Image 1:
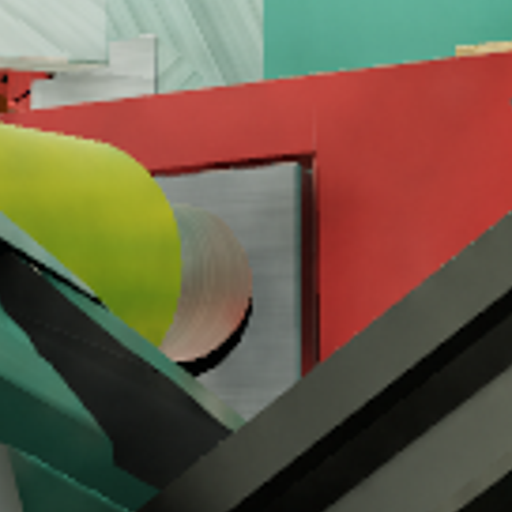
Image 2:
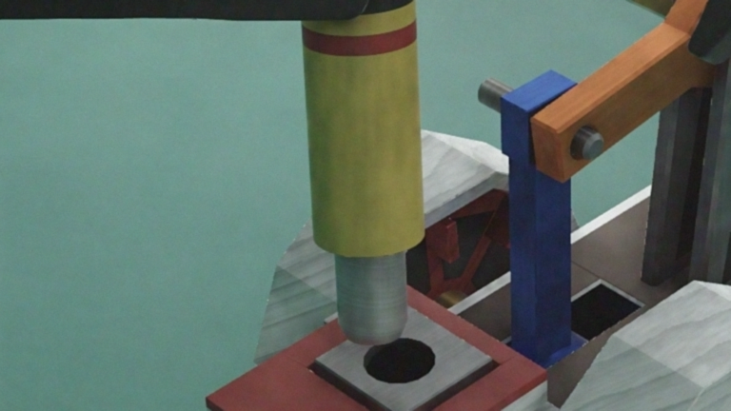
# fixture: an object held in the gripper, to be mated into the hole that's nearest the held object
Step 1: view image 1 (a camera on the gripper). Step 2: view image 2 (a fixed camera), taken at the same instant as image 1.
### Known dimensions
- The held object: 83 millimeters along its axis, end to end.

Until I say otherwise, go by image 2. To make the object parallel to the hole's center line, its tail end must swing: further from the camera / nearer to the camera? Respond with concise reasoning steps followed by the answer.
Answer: If it were straight, the object would be seen about 51° from end-on
It's seen about 65° from end-on
Its tail end leans 65 - 51 = 14° further from the camera, so its leading end points nearer to the camera
Final answer: Nearer

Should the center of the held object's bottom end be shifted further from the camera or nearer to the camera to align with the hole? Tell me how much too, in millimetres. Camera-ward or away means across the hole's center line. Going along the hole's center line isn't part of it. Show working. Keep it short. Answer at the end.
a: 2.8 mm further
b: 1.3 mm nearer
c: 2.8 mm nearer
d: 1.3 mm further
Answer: Image 2: leading end at (373, 333), hole at (399, 360)
Image 1: leading end at (196, 284), hole at (178, 304)
Let g be the gap along the axis, d the offset away from image 2's camera, and s the offset to the right in image 2
s ≈ -4.9 mm
In image 2 it looks 5.7 mm out along the axis: 0.77 g + 0.63 d = 5.7
In image 1 it looks -2.4 mm across the axis (down is positive): 1.0 d - 0.09 s = -2.4
Solving: g = 9.7 mm, d = -2.8 mm
Final answer: a

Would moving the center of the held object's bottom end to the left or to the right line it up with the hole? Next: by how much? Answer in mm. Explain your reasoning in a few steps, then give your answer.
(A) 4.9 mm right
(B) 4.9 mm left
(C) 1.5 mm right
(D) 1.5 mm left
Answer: Leading end at (373, 333), hole at (399, 360)
Gap along the axis ≈ 9.7 mm
Pushed straight in, it lands at (376, 370)
Its miss has a component of 24.0 px to the left
Scale that way ≈ 4.94 px/mm
Offset = 24.0 / 4.94 = 4.9 mm
Final answer: A

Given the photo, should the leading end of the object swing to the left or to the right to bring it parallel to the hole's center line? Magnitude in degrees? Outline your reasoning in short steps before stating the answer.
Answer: Leading end at (373, 333)
50 mm back along its center line: (362, 97)
If it were straight, that would be at (360, 125)
The difference has a component of 3.5 px to the right
At about 5.26 px/mm, that's 3.5 / 5.26 = 0.7 mm
Its tail end leans asin(0.7 / 50) = 1° that way, so its leading end points to the left
Final answer: Right, 1°
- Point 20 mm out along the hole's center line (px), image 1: (96, 250)
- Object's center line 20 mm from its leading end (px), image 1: (77, 271)
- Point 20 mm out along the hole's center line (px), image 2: (395, 282)
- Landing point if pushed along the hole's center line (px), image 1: (233, 310)
